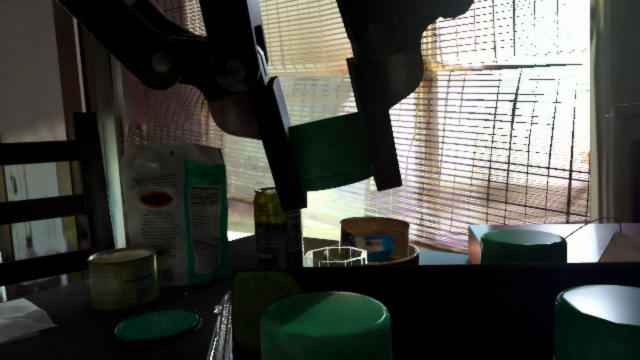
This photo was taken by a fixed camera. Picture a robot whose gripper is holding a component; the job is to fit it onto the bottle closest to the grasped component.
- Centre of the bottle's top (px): (335, 254)
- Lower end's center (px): (336, 181)
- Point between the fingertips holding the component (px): (339, 188)
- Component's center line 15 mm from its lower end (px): (326, 134)
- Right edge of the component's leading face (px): (375, 173)
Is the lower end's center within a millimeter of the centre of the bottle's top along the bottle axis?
No
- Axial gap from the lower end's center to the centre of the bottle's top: 22.4 mm
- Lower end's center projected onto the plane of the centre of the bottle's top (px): (339, 252)
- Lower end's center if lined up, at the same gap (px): (332, 182)
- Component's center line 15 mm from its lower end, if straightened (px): (334, 133)
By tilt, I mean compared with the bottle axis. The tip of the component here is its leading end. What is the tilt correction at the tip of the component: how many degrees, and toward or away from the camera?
2.8° toward the camera
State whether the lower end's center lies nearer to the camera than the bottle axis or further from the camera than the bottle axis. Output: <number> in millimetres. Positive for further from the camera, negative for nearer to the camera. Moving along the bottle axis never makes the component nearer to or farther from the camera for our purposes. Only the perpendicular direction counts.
1.8
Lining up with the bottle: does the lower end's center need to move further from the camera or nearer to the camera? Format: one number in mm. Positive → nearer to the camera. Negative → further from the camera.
1.8
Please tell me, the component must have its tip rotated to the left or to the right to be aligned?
To the left.
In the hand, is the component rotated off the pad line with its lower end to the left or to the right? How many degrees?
Left, 1.0°
